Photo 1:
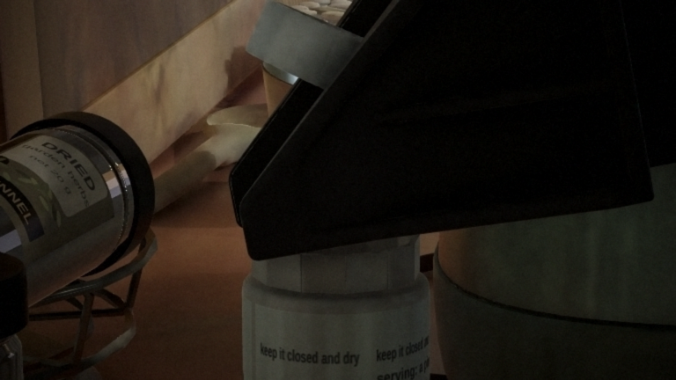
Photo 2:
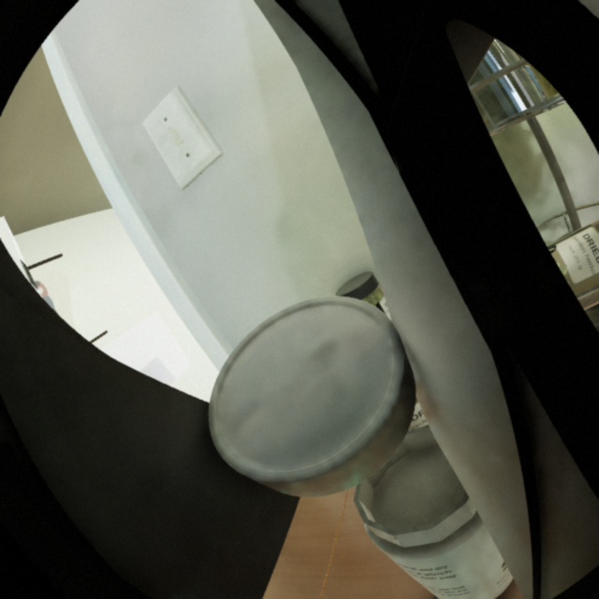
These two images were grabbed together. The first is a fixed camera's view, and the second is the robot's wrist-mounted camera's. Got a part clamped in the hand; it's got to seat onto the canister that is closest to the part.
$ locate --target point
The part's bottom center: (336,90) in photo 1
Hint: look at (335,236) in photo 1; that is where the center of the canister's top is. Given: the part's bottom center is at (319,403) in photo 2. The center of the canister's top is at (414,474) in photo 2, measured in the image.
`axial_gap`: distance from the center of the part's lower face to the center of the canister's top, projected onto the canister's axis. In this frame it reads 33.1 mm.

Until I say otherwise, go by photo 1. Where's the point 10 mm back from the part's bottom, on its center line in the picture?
(356,46)
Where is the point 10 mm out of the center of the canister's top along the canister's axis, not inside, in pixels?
(335,190)
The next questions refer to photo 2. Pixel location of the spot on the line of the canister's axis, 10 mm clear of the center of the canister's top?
(400,452)
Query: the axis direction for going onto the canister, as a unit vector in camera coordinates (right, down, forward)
[0.54, 0.83, 0.17]
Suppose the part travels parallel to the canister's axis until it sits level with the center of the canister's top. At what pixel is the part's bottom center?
(382,486)
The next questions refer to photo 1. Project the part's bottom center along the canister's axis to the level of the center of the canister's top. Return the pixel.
(337,246)
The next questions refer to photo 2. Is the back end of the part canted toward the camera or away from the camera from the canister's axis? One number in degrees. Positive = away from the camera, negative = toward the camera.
-25
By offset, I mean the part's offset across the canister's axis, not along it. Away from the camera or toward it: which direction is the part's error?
Away from the camera.
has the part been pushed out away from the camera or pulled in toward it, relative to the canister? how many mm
pushed out away from the camera, 3.1 mm
